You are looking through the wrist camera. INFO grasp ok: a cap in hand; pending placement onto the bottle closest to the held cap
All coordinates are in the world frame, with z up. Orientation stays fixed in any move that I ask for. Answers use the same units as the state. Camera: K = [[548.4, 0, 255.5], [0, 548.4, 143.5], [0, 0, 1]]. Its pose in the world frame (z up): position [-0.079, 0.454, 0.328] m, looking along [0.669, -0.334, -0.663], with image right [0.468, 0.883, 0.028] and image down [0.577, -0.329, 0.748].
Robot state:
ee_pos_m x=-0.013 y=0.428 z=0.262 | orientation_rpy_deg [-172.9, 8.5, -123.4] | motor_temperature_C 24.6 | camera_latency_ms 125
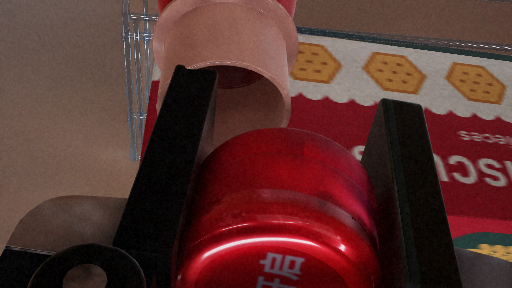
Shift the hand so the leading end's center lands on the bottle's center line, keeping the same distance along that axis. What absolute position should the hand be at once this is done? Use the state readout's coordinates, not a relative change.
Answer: x=-0.018 y=0.420 z=0.262
